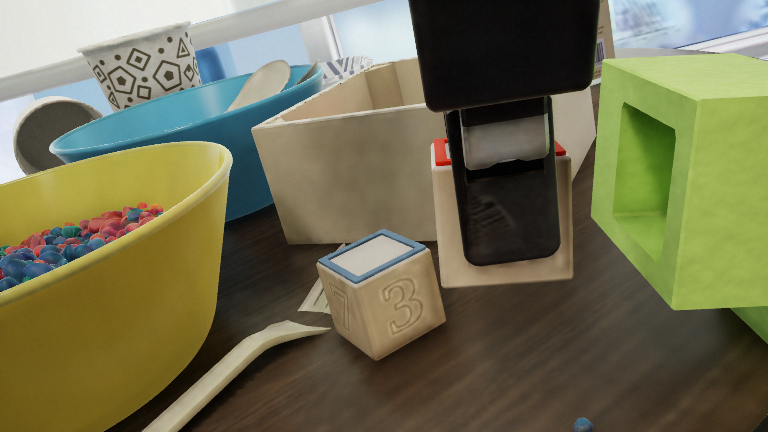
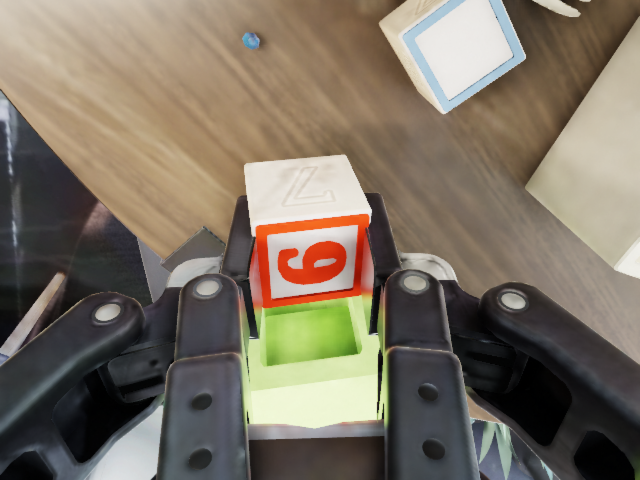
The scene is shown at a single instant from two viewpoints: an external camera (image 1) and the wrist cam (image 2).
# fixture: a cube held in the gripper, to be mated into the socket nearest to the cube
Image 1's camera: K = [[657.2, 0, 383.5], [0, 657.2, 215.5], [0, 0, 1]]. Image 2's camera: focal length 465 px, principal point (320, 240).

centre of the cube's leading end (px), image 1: (559, 200)
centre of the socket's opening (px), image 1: (640, 178)
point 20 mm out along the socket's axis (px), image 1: (556, 182)
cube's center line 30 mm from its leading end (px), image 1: (436, 209)
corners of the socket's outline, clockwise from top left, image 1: (622, 100), (677, 130), (660, 266), (612, 216)
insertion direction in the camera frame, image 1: [1.00, -0.05, 0.01]
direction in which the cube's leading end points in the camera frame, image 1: [0.99, -0.08, -0.09]
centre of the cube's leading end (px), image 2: (304, 268)
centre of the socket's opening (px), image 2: (307, 319)
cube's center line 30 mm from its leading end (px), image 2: (302, 185)
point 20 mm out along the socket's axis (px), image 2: (302, 277)
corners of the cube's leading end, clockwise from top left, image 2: (251, 243), (341, 233), (365, 297), (259, 311)
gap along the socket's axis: 19 mm
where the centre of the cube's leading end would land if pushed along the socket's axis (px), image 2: (309, 307)
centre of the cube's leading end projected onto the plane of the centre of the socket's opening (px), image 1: (636, 196)

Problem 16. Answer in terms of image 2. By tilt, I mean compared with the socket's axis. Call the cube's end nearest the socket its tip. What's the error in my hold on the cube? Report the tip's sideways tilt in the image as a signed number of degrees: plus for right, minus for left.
-4°

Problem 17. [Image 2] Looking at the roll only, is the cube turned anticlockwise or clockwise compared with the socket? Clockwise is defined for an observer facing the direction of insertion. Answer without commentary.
anticlockwise

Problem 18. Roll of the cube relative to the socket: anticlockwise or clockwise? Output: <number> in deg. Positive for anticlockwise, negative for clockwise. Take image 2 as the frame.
4

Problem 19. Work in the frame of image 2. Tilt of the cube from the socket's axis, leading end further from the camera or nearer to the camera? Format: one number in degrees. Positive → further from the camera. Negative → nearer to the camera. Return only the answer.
-4

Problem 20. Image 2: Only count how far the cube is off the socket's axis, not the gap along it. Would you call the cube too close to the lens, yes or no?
No

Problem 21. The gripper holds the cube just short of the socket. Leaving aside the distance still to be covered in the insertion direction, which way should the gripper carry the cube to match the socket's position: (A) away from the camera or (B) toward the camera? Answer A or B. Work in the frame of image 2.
B

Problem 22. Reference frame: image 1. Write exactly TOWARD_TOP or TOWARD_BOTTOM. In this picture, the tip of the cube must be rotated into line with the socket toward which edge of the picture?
TOWARD_BOTTOM

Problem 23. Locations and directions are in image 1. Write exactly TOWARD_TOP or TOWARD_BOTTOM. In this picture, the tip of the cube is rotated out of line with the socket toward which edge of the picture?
TOWARD_TOP

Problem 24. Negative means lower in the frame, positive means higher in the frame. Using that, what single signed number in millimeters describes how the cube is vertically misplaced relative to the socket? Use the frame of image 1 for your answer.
-4 mm

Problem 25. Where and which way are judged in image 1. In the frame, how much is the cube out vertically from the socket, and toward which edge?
4 mm, toward the bottom edge
